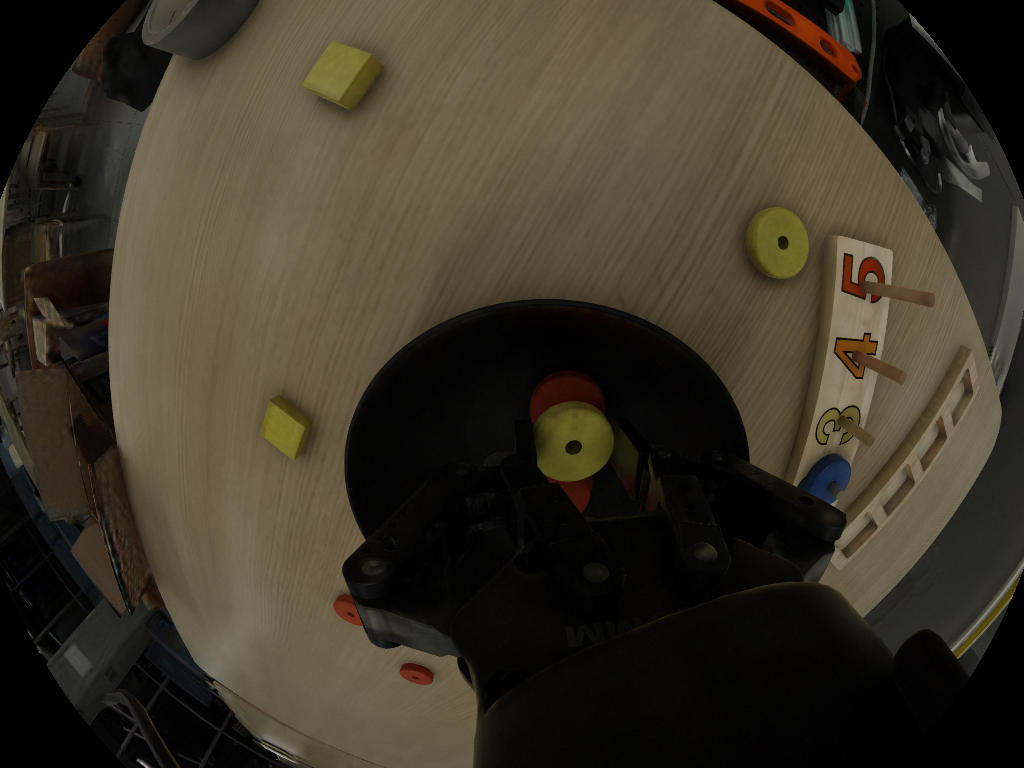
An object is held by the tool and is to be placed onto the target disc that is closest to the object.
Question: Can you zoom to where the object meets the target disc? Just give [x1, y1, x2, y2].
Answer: [500, 360, 640, 500]
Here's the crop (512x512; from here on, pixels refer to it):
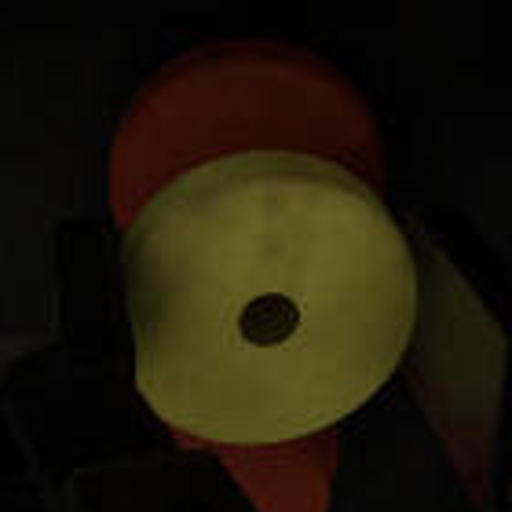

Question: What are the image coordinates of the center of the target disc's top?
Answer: x=248, y=190

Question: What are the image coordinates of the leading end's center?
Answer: x=255, y=281

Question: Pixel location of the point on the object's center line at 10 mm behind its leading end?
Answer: x=270, y=321

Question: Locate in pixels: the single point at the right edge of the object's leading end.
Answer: x=398, y=256

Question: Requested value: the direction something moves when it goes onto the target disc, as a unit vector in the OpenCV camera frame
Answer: [0.10, -0.34, 0.94]

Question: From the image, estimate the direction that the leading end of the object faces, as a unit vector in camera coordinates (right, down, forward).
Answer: [-0.04, -0.35, 0.93]

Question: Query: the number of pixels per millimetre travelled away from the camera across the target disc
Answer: 6.9

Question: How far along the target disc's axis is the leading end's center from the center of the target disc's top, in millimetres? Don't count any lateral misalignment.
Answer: 13 mm

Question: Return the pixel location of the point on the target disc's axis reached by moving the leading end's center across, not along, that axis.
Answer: x=253, y=233

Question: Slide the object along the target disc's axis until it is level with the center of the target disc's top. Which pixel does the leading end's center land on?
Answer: x=251, y=235

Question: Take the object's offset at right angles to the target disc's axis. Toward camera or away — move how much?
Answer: 7 mm toward the camera.

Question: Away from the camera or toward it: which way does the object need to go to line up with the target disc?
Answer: toward

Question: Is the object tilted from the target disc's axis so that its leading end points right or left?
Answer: Left

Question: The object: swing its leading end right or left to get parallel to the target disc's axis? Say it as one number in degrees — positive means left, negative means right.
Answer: -8
